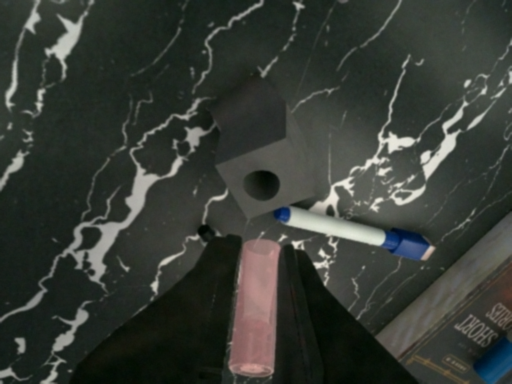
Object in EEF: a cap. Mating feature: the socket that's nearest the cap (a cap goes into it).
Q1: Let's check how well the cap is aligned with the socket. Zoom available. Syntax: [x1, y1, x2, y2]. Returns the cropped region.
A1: [150, 84, 450, 384]
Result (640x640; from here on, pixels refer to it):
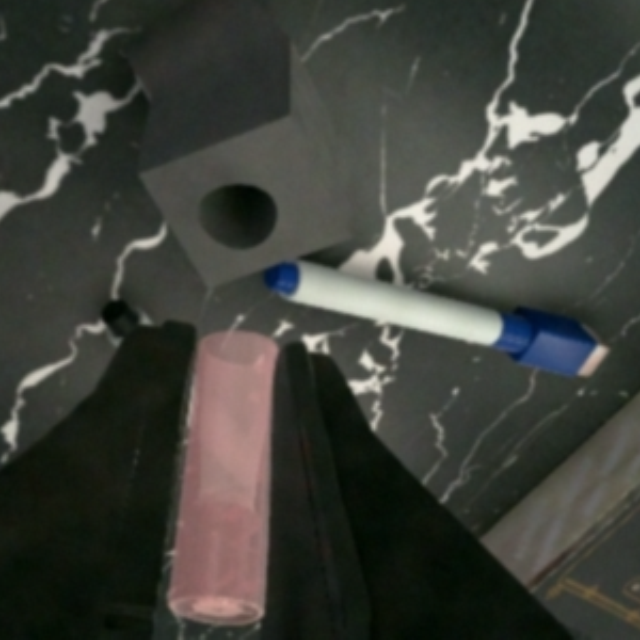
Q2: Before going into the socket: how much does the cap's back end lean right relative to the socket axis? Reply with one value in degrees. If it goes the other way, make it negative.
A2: -1
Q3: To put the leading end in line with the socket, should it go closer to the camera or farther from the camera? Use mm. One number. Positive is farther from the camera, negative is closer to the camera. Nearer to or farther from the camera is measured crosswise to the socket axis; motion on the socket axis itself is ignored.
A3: -0.2
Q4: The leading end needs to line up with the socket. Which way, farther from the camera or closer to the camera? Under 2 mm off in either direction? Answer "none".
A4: none
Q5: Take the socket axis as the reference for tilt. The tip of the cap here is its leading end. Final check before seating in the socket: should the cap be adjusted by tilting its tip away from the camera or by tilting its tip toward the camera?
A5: It should be adjusted by tilting its tip 22° away from the camera.
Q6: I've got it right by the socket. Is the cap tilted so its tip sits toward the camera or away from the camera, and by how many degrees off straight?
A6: Tip toward the camera, 22°
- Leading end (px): x=239, y=348
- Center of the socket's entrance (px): x=238, y=216
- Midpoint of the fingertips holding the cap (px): x=224, y=439
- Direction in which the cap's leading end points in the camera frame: [0.08, -0.84, 0.54]
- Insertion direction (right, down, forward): [0.05, -0.58, 0.81]
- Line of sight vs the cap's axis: 63°
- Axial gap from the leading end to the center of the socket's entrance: 33.5 mm
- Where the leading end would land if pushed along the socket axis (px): x=247, y=217
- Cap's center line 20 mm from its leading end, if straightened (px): x=233, y=447
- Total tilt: 22°
